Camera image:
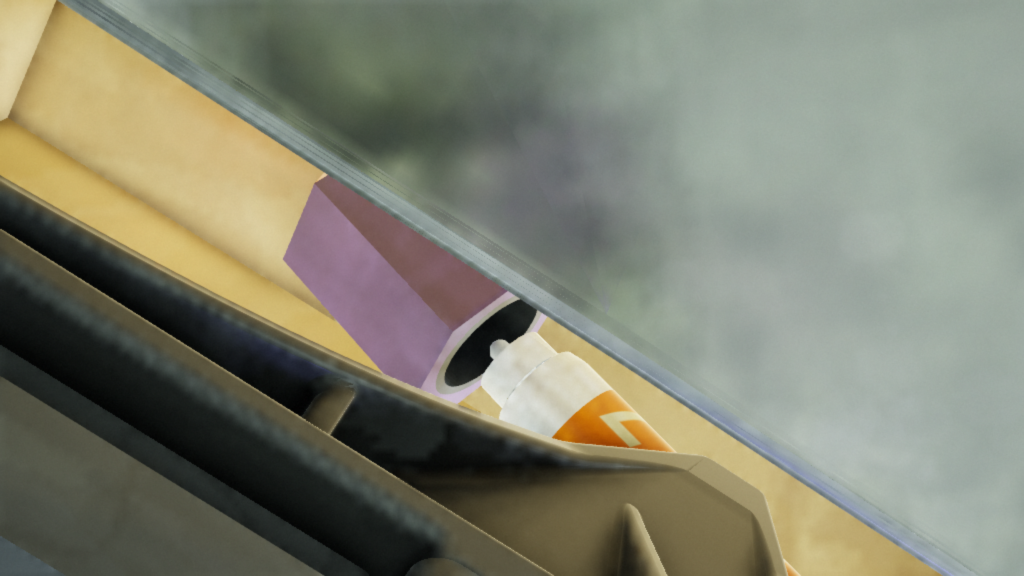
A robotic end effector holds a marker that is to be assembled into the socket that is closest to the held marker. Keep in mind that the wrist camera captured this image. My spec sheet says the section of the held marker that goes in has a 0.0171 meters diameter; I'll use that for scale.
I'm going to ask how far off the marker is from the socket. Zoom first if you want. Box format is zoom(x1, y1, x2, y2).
zoom(370, 200, 660, 490)
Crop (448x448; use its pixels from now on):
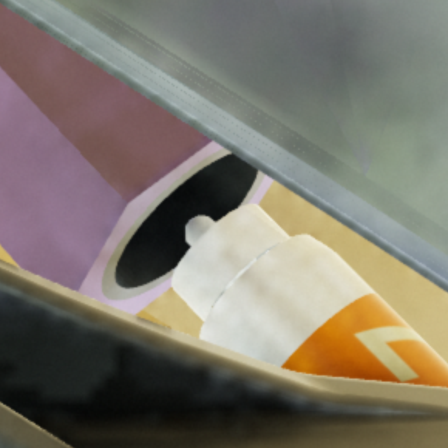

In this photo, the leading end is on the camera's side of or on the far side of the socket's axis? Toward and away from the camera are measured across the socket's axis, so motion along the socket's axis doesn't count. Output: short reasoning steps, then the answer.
Leading end at (190, 221), socket at (188, 220)
Gap along the axis ≈ 2.0 mm
Pushed straight in, it lands at (178, 208)
Its miss has a component of 15.6 px towards the camera
Scale that way ≈ 2.98 px/mm
Offset = 15.6 / 2.98 = 5.2 mm
Final answer: camera's side

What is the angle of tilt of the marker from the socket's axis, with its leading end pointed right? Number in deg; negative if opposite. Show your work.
Leading end at (190, 221)
20 mm back along its center line: (319, 354)
If it were straight, that would be at (318, 356)
The difference has a component of 2.5 px right
At about 9.8 px/mm, that's 2.5 / 9.8 = 0.3 mm
Its rear end leans asin(0.3 / 20) = 1° that way, so its leading end points left
Final answer: -1

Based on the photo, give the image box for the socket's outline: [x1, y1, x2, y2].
[115, 150, 259, 288]

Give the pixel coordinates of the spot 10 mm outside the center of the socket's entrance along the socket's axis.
(249, 284)

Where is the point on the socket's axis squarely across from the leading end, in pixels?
(200, 232)
